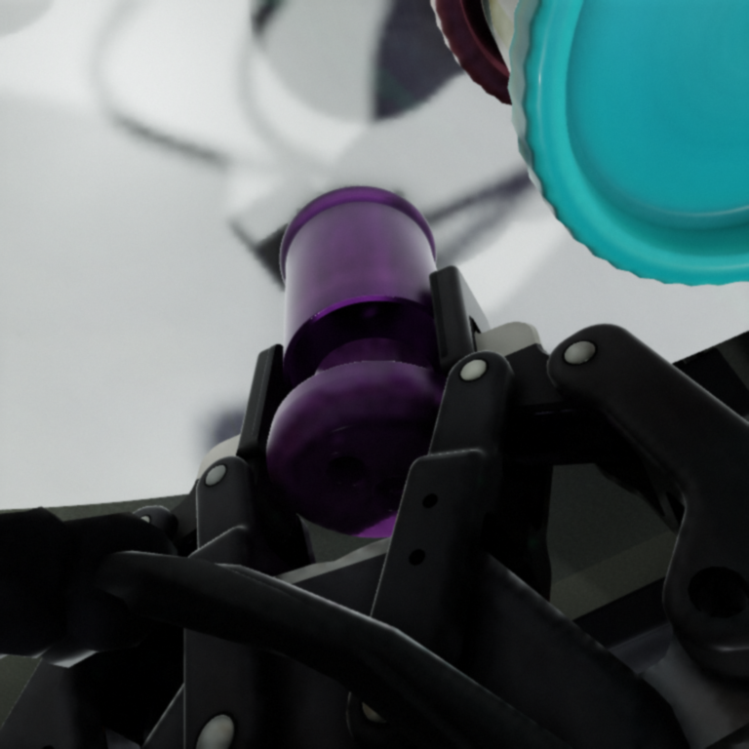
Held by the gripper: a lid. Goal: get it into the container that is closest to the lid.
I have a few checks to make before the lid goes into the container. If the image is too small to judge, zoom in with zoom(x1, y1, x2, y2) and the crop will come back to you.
zoom(270, 240, 540, 510)
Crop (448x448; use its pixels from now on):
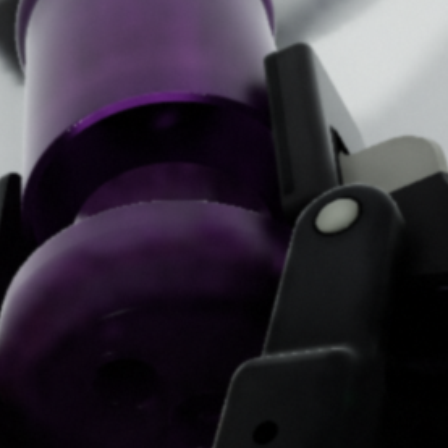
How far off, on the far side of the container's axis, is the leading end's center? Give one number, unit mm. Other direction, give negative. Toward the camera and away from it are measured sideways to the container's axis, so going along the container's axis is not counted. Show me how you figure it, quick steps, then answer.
Leading end at (173,243), container at (170,217)
Gap along the axis ≈ 3.1 mm
Pushed straight in, it lands at (171,229)
Its miss has a component of 12.2 px away from the camera
Scale that way ≈ 5.29 px/mm
Offset = 12.2 / 5.29 = 2.3 mm
So: 2.3
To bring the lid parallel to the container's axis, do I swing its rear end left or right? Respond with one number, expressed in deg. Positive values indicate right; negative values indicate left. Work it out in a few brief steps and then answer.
Leading end at (173,243)
30 mm back along its center line: (177,406)
If it were straight, that would be at (195,404)
The difference has a component of 17.4 px left
At about 8.21 px/mm, that's 17.4 / 8.21 = 2.1 mm
Its rear end leans asin(2.1 / 30) = 4° that way, so its leading end points right
So: 4
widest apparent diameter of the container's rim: 275 px
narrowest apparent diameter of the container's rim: 210 px
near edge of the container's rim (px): (155,102)
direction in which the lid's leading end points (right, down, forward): [-0.02, -0.65, 0.76]
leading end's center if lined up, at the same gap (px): (172,231)
